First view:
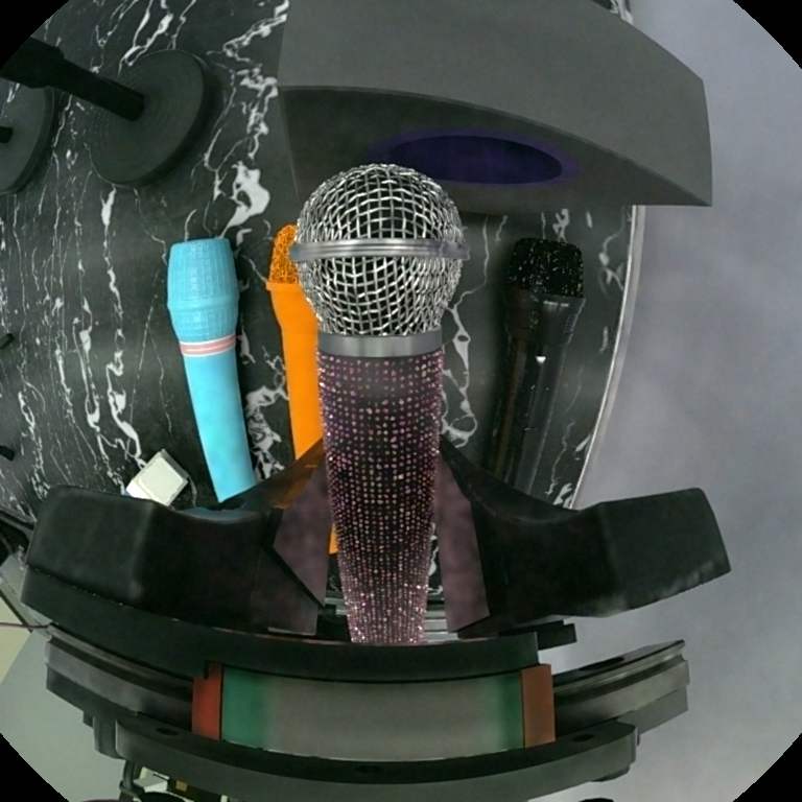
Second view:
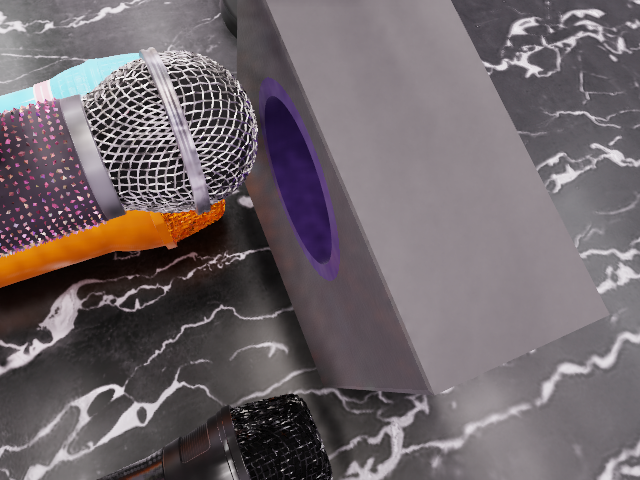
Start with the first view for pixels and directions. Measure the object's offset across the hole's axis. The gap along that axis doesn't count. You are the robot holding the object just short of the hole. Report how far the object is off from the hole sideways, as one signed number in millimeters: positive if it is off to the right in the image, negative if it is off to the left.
-27.6 mm

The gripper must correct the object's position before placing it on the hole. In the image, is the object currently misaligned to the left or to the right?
To the left

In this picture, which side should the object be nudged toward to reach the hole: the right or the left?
It should be nudged toward the right.

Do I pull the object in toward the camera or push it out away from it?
Push it out away from the camera, 6.4 mm.
